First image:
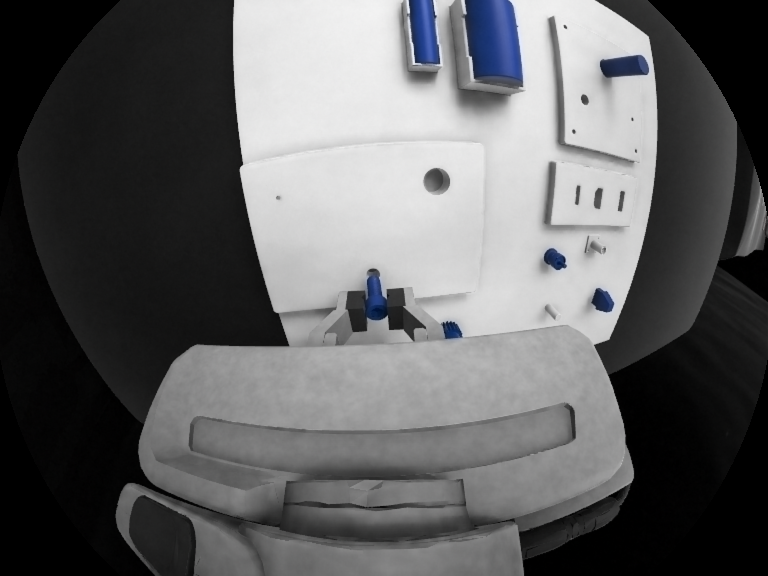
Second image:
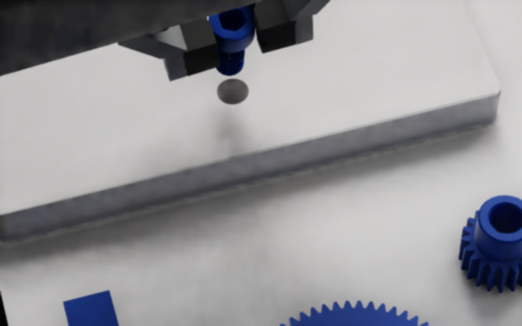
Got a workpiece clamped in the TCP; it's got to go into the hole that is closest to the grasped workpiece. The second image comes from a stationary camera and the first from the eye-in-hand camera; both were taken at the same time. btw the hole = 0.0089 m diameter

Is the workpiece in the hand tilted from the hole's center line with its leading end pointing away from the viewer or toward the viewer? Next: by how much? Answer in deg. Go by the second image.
away, 12 degrees
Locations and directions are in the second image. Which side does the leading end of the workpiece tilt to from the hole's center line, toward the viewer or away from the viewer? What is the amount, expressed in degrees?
away, 12 degrees
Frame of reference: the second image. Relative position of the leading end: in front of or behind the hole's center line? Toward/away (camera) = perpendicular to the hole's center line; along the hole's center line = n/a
behind
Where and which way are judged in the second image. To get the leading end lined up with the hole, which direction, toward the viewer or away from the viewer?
toward
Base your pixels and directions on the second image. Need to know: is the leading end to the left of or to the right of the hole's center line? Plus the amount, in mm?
left, 1 mm
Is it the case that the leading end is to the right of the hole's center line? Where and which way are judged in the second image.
no
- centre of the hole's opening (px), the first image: (373, 274)
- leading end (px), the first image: (373, 280)
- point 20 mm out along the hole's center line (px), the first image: (374, 289)
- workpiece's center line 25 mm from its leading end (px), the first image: (376, 309)
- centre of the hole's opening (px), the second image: (232, 91)
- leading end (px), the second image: (229, 63)
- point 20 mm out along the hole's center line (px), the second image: (230, 49)
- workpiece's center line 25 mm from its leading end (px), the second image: (231, 23)
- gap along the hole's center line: 11 mm
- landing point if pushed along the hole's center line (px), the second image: (230, 87)
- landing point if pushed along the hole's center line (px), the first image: (372, 272)
